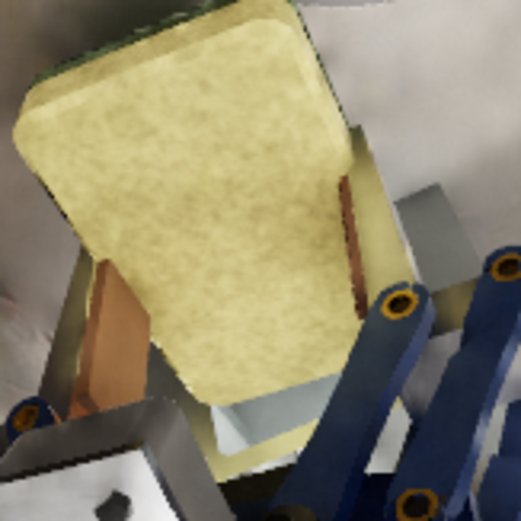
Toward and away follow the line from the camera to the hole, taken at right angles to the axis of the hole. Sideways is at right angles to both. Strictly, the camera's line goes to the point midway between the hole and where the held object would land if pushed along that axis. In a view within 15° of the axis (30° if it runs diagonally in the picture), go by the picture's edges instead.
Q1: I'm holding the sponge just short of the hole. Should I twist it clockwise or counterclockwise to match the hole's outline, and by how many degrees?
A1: Counterclockwise, 8 degrees.

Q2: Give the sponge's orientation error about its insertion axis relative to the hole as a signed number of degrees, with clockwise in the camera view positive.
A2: 8°

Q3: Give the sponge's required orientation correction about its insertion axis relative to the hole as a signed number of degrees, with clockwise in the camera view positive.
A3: -8°

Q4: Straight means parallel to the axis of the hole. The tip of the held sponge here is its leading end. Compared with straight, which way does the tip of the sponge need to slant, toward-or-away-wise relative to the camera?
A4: Away from the camera

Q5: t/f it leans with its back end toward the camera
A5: false

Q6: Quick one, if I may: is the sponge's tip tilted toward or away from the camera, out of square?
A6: Toward

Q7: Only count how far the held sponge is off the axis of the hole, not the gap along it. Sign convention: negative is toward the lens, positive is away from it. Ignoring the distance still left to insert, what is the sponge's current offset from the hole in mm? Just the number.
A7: 6

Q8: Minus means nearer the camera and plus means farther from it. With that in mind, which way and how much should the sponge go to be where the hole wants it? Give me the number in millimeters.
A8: -6 mm

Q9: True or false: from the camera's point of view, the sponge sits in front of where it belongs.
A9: False
